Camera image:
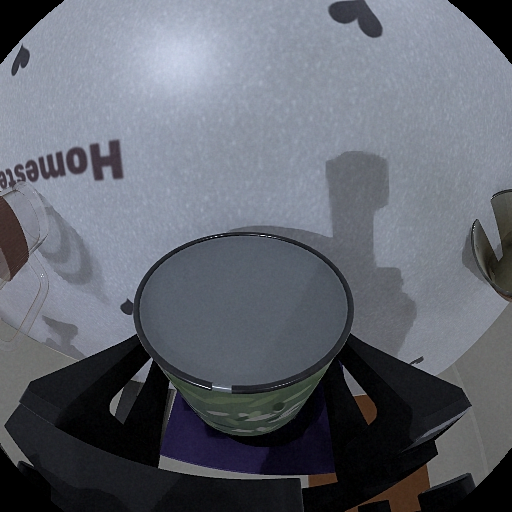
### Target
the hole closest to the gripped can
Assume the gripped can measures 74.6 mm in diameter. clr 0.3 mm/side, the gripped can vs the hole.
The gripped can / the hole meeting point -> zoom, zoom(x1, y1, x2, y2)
zoom(60, 202, 370, 512)
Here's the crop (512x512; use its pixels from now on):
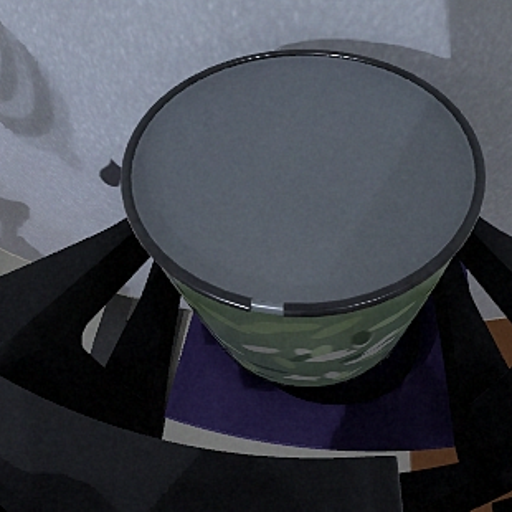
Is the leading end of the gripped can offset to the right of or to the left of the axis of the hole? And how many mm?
Left, 11.0 mm
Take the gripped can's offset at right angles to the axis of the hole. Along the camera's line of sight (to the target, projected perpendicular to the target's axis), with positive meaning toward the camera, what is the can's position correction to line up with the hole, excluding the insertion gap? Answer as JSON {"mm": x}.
{"mm": 4.3}
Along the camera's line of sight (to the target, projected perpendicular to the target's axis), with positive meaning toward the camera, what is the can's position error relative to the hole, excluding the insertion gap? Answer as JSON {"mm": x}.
{"mm": -4.3}
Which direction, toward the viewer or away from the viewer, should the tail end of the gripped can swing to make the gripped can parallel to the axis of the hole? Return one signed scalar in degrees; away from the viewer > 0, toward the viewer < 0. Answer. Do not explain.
-1
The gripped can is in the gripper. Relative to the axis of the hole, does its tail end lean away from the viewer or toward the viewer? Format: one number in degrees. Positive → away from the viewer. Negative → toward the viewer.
+1
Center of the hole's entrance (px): (337, 308)
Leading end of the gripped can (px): (307, 292)
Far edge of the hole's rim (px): (338, 225)
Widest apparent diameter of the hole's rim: 205 px
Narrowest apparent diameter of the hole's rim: 177 px
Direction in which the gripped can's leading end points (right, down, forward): [-0.02, 0.82, 0.57]
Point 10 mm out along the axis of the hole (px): (339, 298)
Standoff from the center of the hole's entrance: 4.2 mm
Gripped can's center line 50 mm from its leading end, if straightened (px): (303, 217)
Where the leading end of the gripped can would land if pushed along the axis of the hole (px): (308, 297)
